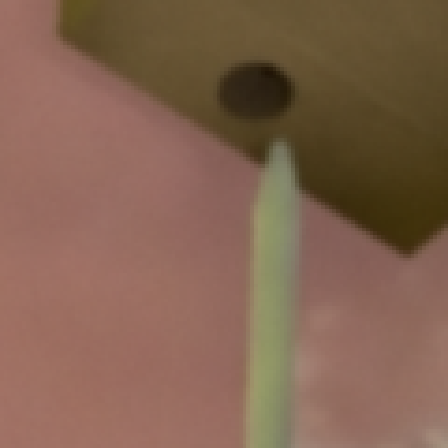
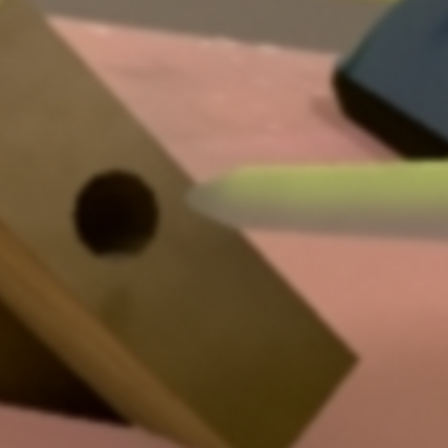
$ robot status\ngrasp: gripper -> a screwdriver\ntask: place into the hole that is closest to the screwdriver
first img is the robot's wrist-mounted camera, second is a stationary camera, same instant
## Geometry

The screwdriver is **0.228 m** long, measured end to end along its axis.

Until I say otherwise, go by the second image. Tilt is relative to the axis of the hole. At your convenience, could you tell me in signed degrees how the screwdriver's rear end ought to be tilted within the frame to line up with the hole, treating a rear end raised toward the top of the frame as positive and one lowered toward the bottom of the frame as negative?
+2°

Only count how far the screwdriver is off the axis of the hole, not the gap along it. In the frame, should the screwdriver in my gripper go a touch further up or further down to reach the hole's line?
down

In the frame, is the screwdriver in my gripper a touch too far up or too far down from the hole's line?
up

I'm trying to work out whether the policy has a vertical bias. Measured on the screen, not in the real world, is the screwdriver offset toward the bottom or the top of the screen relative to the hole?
Top

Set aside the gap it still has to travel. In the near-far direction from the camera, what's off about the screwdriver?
It's too far from the camera.

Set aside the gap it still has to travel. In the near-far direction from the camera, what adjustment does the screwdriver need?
Move it nearer the camera.

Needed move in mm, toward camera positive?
2.7 mm
